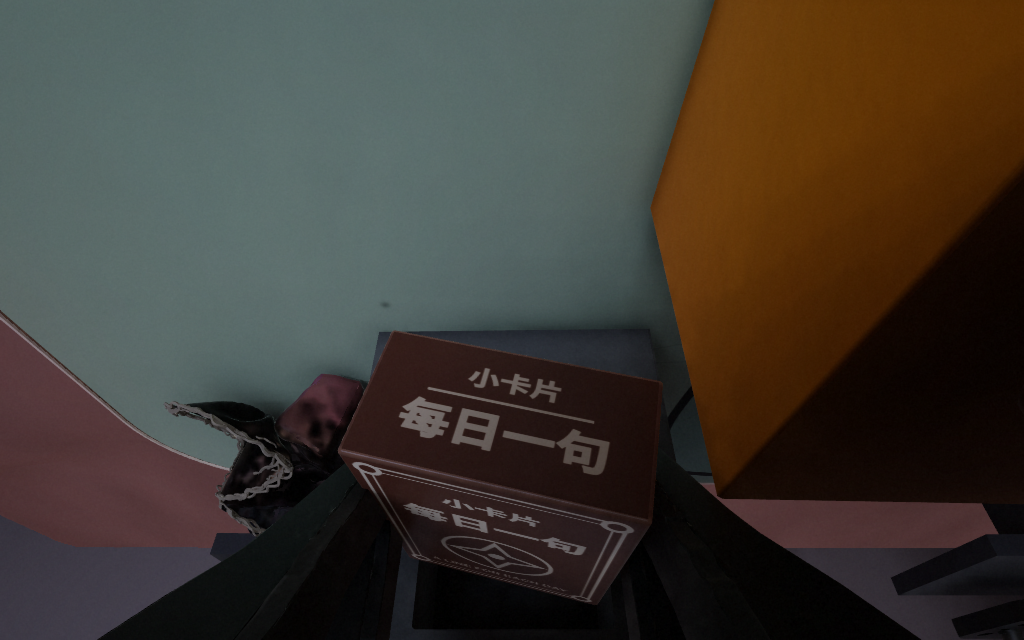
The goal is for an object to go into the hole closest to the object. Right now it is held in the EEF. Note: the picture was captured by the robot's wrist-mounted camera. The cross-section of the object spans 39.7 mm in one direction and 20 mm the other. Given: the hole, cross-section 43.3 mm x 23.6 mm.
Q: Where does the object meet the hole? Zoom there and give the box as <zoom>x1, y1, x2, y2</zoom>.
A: <zoom>330, 260, 710, 640</zoom>
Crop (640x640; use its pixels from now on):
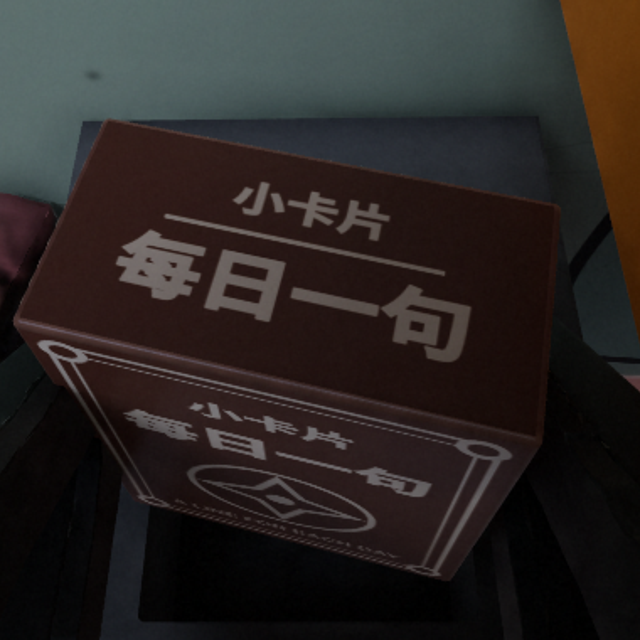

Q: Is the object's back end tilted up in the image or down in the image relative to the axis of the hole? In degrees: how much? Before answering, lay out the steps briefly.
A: Leading end at [305, 457]
50 mm back along its center line: [297, 286]
If it were straight, that would be at [291, 267]
The difference has a component of 19.2 px down in the image
At about 10.85 px/mm, that's 19.2 / 10.85 = 1.8 mm
Its back end leans asin(1.8 / 50) = 2° that way, so its leading end points up in the image
So: down, 2 degrees

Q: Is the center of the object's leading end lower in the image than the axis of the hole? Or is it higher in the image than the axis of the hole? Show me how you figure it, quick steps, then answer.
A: Leading end at [305, 457], hole at [308, 521]
Gap along the axis ≈ 12.3 mm
Pushed straight in, it lands at [308, 486]
Its miss has a component of 35.6 px up in the image
Scale that way ≈ 7.79 px/mm
Offset = 35.6 / 7.79 = 4.6 mm
So: higher

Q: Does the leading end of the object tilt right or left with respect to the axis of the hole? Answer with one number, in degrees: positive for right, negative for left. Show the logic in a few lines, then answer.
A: Leading end at [305, 457]
50 mm back along its center line: [297, 286]
If it were straight, that would be at [291, 267]
The difference has a component of 6.7 px right
At about 12.03 px/mm, that's 6.7 / 12.03 = 0.6 mm
Its back end leans asin(0.6 / 50) = 1° that way, so its leading end points left
So: -1

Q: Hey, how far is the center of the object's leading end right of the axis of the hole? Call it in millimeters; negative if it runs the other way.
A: 0.0

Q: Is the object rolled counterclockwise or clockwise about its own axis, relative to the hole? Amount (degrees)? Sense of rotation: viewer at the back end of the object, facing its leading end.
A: clockwise, 13 degrees

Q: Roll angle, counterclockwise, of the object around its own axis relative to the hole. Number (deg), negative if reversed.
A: -13

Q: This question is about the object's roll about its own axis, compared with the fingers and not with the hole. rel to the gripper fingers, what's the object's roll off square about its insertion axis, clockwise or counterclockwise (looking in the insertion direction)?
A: clockwise

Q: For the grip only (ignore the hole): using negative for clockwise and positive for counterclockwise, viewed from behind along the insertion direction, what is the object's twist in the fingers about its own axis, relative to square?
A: -14°

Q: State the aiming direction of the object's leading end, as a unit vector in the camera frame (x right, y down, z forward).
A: [0.01, 0.60, 0.80]
